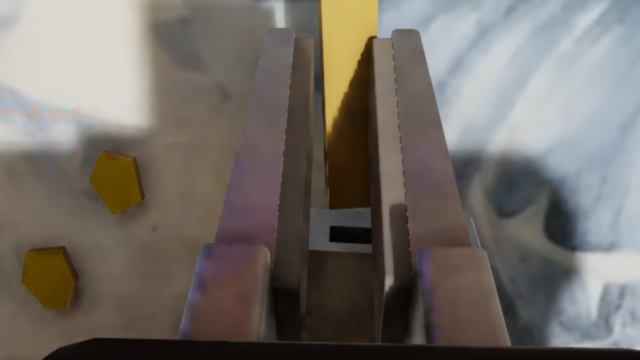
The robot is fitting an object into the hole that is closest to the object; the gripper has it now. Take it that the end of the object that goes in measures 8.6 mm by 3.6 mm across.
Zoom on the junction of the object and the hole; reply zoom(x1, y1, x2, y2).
zoom(170, 30, 450, 310)
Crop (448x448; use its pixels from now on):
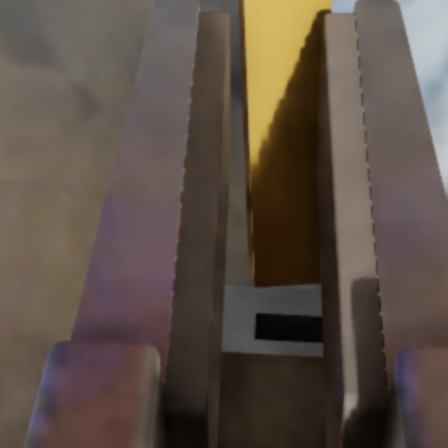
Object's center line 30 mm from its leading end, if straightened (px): (304, 23)
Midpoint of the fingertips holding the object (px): (274, 80)
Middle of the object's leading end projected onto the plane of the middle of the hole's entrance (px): (283, 312)
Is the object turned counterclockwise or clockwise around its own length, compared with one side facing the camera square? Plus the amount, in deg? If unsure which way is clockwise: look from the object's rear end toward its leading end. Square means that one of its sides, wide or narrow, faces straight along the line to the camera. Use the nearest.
Counterclockwise, 12°
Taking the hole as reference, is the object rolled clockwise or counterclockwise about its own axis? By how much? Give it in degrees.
Counterclockwise, 12°
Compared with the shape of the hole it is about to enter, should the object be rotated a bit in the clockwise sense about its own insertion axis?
Yes
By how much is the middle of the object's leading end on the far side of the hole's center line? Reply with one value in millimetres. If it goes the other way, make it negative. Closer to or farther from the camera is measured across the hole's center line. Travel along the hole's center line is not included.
+3
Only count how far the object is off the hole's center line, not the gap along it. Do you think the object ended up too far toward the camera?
No
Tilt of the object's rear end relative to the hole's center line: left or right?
Left
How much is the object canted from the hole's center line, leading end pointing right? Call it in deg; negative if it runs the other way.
+4
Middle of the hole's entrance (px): (301, 328)
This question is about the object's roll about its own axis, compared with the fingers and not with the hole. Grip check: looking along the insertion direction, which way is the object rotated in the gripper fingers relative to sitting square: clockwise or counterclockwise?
Counterclockwise
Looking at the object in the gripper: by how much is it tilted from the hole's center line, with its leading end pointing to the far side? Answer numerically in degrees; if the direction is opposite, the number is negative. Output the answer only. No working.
-2
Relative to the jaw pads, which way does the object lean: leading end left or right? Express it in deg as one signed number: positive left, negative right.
-1
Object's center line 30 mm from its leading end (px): (285, 20)
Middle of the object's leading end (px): (285, 279)
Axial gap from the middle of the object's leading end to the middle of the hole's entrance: 4 mm
